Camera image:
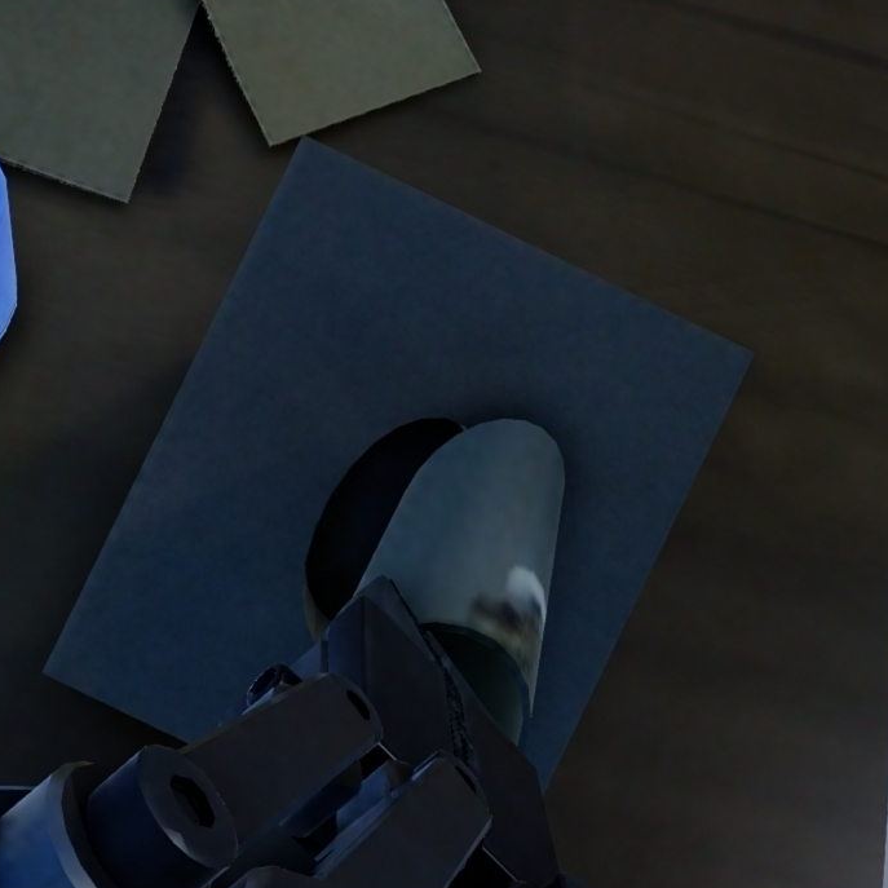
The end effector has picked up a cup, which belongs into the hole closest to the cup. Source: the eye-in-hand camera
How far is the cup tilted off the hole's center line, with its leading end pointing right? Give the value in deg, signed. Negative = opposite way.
+16

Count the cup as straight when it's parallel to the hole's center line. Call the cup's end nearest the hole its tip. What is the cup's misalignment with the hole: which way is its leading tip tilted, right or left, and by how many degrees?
Right, 16 degrees

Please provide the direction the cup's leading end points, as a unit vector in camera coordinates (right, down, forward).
[0.26, -0.48, 0.84]

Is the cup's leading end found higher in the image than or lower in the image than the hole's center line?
Higher

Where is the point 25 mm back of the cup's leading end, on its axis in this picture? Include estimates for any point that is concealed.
[445, 617]

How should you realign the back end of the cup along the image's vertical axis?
Tilt it up

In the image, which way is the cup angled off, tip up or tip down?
Tip up

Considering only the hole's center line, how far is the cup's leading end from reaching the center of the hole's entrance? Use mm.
Can't tell exactly when looking along the axis: about 0 to 17 mm. A side view would settle it.

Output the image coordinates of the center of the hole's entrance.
[397, 542]

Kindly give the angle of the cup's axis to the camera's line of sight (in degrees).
38°

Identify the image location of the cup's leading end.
[478, 506]
